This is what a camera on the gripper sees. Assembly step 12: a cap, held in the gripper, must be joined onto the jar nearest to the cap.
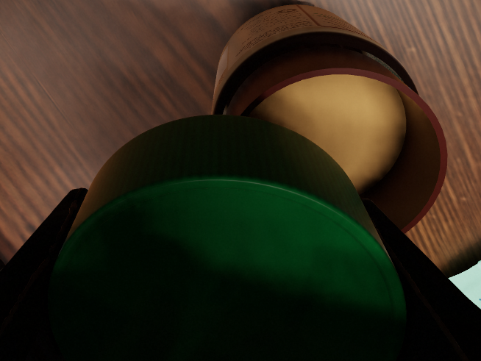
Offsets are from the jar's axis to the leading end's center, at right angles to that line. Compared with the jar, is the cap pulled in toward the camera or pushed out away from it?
Pushed out
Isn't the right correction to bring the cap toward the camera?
Yes
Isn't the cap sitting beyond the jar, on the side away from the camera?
Yes
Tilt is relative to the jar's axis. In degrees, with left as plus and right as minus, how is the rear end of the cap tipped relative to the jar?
-1.5°
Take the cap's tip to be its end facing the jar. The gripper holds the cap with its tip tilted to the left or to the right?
The tip is tilted to the left.
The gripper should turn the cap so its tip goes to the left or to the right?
So the tip goes to the right.
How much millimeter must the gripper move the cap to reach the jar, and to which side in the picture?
31 mm to the right
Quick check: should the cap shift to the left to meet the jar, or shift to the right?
It should shift to the right.
